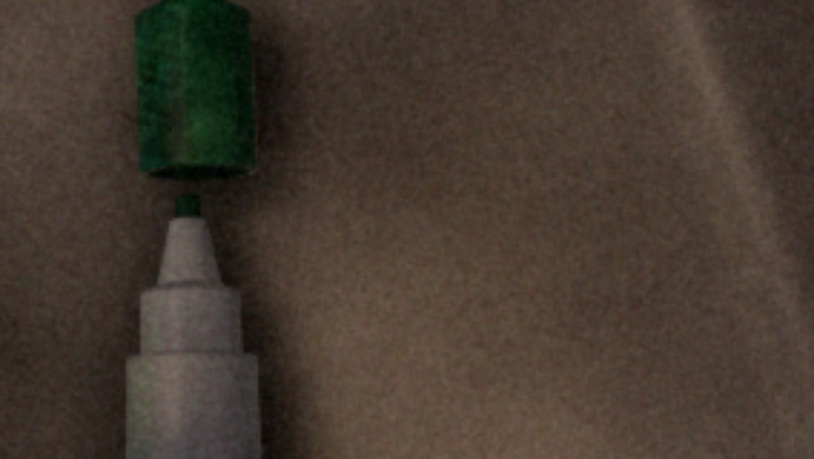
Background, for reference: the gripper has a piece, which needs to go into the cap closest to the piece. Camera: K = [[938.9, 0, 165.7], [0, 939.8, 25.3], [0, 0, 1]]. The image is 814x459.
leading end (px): (187, 194)
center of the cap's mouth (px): (198, 173)
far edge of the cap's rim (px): (198, 179)
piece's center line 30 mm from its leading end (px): (193, 422)
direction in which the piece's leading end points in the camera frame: [-0.02, -0.92, 0.39]
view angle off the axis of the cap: 82°
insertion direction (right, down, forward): [-0.03, -0.96, 0.28]
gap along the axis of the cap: 2.6 mm
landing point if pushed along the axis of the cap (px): (186, 176)
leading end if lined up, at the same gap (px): (199, 192)
